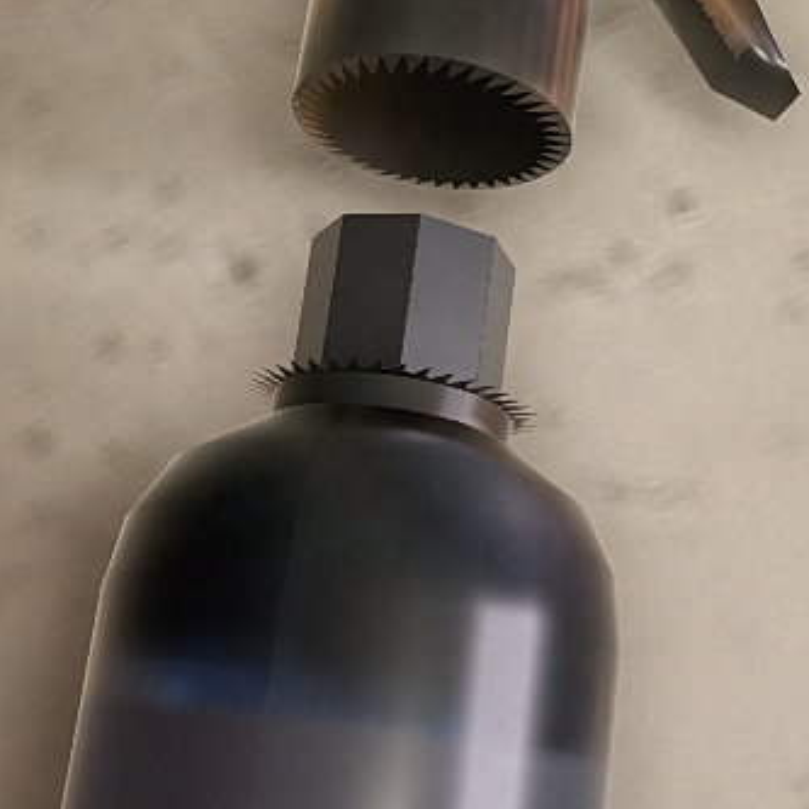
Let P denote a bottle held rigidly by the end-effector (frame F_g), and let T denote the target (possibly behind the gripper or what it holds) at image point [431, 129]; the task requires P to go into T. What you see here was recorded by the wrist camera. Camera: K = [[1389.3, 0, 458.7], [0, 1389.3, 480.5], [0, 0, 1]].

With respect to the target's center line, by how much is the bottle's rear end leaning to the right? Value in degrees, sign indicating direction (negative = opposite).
1
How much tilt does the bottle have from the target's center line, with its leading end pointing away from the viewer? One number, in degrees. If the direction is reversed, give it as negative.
0
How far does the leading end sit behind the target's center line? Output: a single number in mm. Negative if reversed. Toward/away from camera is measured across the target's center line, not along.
-2
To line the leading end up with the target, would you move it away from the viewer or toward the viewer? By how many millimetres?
2 mm away
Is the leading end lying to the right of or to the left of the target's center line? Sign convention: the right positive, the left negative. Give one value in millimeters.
0
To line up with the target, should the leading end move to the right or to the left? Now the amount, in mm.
0 mm
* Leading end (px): [414, 253]
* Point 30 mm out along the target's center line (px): [390, 402]
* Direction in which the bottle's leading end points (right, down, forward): [0.12, -0.97, 0.21]
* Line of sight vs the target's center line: 64°
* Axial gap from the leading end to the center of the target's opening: 14 mm
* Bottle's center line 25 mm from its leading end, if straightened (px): [378, 491]
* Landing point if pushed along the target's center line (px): [434, 123]
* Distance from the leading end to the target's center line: 2 mm
